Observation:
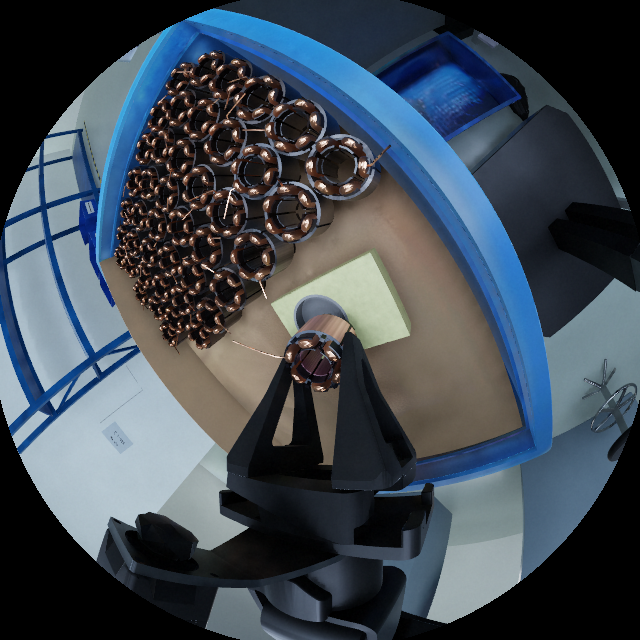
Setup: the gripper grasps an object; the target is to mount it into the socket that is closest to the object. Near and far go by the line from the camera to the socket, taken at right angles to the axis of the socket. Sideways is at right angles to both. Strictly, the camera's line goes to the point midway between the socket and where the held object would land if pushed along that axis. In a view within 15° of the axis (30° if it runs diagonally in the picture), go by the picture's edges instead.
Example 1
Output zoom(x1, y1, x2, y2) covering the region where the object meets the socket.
zoom(250, 290, 410, 450)
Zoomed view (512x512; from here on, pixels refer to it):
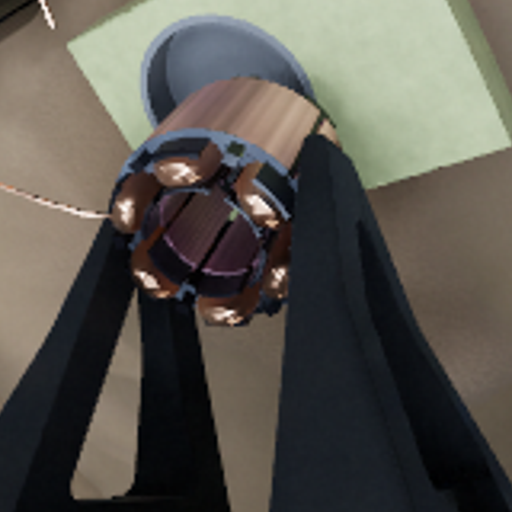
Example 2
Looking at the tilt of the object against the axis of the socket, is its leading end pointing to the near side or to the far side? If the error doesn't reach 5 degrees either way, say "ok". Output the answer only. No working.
Far side
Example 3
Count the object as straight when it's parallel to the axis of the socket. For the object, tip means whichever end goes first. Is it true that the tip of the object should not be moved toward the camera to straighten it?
No
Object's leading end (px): x=260, y=155
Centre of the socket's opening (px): x=224, y=104
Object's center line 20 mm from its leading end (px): x=228, y=205
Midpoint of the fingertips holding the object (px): x=231, y=171
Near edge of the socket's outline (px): x=267, y=41
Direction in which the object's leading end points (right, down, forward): [0.33, -0.37, 0.87]
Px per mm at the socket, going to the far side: 3.6
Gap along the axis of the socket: 14.6 mm
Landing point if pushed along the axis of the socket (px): x=283, y=120
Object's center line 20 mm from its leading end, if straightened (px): x=222, y=213
